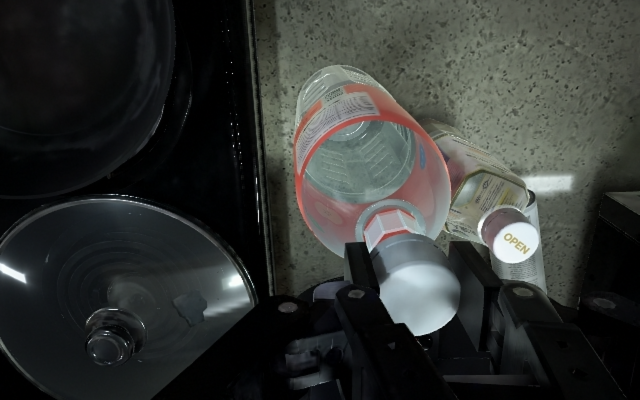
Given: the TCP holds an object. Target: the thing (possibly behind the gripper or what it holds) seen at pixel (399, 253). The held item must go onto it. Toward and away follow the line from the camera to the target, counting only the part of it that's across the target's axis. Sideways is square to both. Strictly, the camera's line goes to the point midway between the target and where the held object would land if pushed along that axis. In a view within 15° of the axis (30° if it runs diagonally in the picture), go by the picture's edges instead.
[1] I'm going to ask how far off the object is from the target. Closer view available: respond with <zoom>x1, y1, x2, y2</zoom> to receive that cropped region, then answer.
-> <zoom>330, 160, 500, 330</zoom>
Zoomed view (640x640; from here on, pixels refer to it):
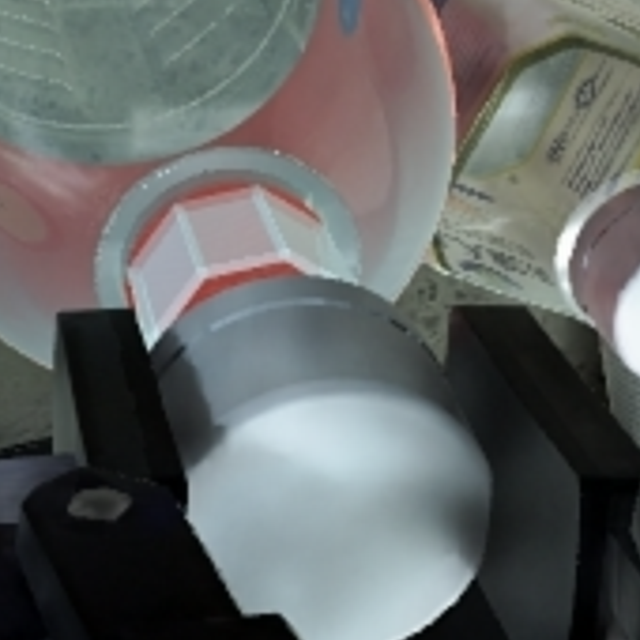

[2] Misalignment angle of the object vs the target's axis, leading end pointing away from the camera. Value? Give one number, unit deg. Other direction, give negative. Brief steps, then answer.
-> Leading end at (283, 412)
20 mm back along its center line: (329, 533)
If it were straight, that would be at (329, 530)
The difference has a component of 2.3 px away from the camera
At about 9.36 px/mm, that's 2.3 / 9.36 = 0.2 mm
Its rear end leans asin(0.2 / 20) = 1° that way, so its leading end points toward the camera
Final answer: -1

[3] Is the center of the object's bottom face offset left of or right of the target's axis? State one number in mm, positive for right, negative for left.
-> 0.0

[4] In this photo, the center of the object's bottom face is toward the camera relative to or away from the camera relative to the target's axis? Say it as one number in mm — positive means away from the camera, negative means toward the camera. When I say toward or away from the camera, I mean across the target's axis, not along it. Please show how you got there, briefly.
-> Leading end at (283, 412), target at (260, 353)
Gap along the axis ≈ 21.4 mm
Pushed straight on, it lands at (243, 310)
Its miss has a component of 45.8 px toward the camera
Scale that way ≈ 7.87 px/mm
Offset = 45.8 / 7.87 = 5.8 mm
Final answer: -5.8
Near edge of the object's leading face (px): (232, 283)
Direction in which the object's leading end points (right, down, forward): [-0.04, -0.40, 0.92]
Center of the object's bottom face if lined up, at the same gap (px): (301, 458)
